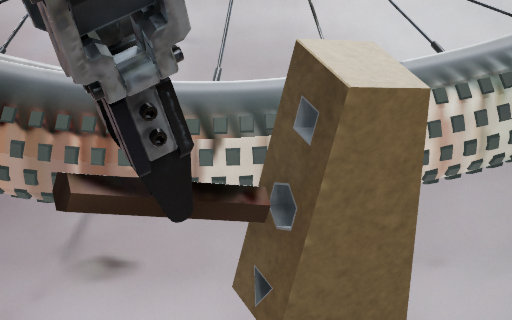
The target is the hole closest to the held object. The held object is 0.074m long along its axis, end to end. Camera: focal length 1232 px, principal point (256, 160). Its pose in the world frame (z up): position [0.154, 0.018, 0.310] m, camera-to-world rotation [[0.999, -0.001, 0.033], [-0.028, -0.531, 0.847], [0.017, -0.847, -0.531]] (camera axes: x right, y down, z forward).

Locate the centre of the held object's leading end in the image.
(259, 204)
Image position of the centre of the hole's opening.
(282, 206)
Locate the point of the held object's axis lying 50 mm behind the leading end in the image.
(131, 198)
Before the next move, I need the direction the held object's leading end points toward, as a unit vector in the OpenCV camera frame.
[0.85, 0.06, 0.53]
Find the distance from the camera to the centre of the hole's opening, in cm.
43.5 cm
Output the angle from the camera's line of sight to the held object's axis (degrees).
58°
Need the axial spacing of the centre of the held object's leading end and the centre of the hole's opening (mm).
8.0 mm
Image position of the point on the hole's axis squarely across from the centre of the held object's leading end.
(262, 207)
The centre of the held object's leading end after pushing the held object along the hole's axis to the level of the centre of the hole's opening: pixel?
(278, 203)
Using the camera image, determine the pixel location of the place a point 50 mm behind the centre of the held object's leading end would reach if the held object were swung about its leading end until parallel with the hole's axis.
(127, 209)
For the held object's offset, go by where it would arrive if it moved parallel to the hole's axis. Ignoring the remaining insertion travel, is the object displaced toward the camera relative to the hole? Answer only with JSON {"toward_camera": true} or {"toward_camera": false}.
{"toward_camera": false}
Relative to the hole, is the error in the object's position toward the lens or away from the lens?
Away from the lens
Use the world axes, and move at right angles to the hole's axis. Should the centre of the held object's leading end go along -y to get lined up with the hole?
yes
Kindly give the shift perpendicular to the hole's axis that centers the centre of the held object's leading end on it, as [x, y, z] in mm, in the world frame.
[1.2, -2.4, 0.4]
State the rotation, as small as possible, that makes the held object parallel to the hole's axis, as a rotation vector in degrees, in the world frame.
[2, -5, -1]
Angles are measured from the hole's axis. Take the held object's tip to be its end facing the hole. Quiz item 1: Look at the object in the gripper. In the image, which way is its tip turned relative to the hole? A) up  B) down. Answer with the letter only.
B
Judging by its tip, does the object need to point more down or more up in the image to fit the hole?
up
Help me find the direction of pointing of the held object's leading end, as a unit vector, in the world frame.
[0.86, 0.39, -0.31]
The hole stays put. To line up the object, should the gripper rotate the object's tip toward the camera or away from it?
Rotate the tip 3° toward the camera.
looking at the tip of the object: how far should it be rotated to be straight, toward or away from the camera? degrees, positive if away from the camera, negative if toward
-3°
